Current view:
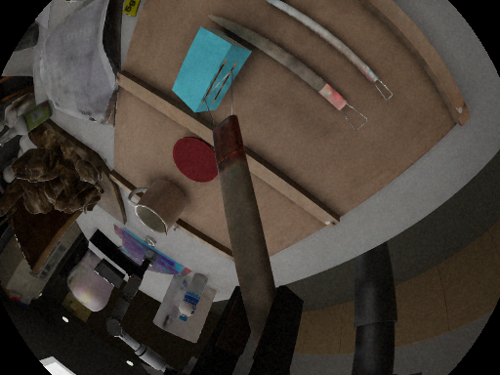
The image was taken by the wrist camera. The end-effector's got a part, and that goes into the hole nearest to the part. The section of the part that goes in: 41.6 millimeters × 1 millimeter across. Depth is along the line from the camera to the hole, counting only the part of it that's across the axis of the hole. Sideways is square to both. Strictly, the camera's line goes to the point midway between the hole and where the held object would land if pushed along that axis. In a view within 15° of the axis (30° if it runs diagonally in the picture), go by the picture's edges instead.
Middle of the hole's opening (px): (213, 82)
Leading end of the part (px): (217, 84)
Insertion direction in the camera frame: [-0.68, -0.73, 0.08]
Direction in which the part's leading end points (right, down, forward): [-0.21, -0.94, 0.27]
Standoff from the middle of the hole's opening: 7 mm
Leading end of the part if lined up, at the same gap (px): (217, 86)
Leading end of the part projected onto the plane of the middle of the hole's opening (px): (212, 80)
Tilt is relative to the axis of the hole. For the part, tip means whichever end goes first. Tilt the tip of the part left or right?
Left
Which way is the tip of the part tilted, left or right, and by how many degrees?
Right, 24.6 degrees
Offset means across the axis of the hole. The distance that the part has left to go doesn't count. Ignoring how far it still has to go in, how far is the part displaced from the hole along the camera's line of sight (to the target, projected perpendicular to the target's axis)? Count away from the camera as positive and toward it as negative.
-3 mm
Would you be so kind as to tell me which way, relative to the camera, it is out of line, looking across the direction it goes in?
Toward the camera
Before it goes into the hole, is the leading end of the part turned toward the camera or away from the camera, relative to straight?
away
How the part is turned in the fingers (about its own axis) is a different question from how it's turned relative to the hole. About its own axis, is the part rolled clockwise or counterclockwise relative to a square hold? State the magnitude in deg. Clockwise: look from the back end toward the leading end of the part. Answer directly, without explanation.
3.0 deg counterclockwise
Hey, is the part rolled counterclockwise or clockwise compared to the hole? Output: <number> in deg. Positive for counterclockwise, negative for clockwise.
-5.2
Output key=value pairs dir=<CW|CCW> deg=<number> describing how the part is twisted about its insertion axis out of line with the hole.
dir=CW deg=5.2
